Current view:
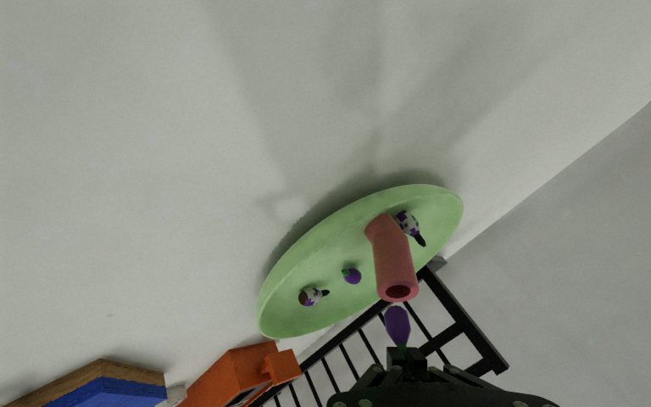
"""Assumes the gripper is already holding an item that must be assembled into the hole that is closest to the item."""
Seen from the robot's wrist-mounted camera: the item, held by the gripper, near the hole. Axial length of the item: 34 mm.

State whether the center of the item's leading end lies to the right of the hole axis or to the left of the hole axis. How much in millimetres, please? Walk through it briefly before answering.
Leading end at [394, 309], hole at [398, 291]
Gap along the axis ≈ 13.0 mm
Pushed straight in, it lands at [392, 292]
Its miss has a component of 5.8 px left
Scale that way ≈ 1.47 px/mm
Offset = 5.8 / 1.47 = 3.9 mm
Answer: 3.9 mm left

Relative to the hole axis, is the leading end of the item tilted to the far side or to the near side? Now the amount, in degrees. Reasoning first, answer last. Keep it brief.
If it were straight, the item would be seen about 62° from end-on
It's seen about 61° from end-on
Its back end leans 62 - 61 = 1° to the near side, so its leading end points to the far side
Answer: 1° to the far side

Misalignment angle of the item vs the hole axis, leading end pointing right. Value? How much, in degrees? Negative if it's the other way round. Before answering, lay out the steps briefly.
Leading end at [394, 309]
20 mm back along its center line: [400, 340]
If it were straight, that would be at [399, 340]
The difference has a component of 1.0 px right
At about 1.68 px/mm, that's 1.0 / 1.68 = 0.6 mm
Its back end leans asin(0.6 / 20) = 2° that way, so its leading end points left
Answer: -2

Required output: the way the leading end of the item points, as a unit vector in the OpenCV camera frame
[0.01, -0.65, 0.76]

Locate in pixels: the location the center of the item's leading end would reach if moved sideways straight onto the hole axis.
[400, 309]

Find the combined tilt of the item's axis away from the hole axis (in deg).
2
